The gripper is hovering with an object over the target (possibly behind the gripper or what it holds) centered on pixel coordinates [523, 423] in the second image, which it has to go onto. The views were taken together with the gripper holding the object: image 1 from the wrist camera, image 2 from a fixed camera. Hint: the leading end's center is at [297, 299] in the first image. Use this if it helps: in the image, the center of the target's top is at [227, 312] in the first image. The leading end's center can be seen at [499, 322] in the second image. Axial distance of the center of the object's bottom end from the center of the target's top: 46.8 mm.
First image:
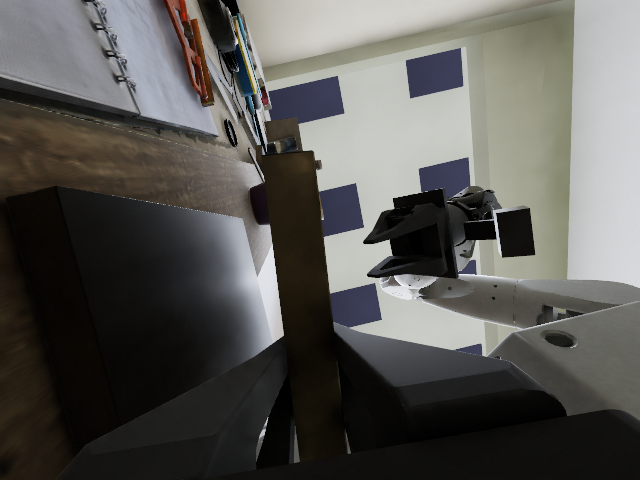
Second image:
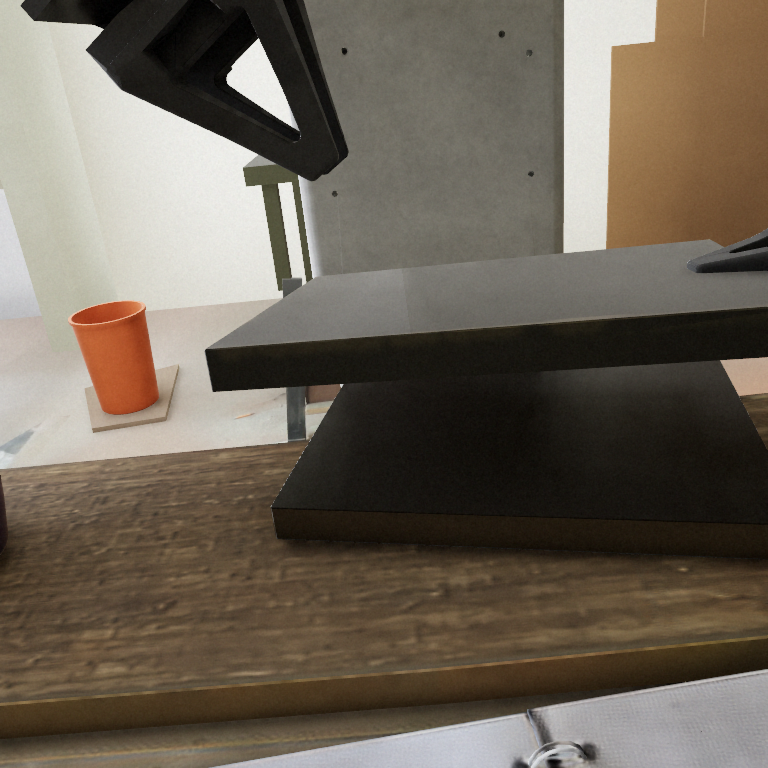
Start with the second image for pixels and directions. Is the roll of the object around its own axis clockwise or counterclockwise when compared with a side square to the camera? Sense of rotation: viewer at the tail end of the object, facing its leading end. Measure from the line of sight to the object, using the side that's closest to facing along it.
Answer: Clockwise
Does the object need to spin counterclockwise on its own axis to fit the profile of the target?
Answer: No
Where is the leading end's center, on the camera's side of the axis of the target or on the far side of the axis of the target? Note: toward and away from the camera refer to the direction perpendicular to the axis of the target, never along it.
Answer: Far side
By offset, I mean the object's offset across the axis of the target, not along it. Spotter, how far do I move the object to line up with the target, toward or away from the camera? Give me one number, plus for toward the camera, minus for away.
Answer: +4.7 mm
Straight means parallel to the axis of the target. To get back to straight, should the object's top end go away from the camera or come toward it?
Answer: Toward
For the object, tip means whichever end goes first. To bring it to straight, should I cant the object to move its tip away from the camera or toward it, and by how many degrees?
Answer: Tip away from the camera, 7°
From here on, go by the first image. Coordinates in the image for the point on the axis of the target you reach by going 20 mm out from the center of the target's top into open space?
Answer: [256, 305]
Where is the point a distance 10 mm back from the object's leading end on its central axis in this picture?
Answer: [310, 297]
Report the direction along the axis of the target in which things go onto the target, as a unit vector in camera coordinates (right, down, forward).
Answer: [-0.97, 0.23, -0.01]
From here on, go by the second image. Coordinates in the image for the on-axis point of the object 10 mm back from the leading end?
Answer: [498, 299]
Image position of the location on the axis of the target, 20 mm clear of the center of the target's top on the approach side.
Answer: [522, 383]
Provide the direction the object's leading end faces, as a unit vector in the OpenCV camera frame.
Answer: [0.12, 0.95, 0.29]
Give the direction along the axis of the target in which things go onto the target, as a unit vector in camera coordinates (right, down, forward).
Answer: [0.10, 0.91, 0.41]
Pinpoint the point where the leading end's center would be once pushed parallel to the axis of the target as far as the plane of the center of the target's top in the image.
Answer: [503, 419]
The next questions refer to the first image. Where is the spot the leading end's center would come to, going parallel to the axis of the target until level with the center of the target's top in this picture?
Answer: [233, 314]
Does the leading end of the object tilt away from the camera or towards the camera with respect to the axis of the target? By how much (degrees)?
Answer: 4° towards
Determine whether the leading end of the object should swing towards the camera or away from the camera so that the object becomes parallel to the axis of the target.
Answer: Away
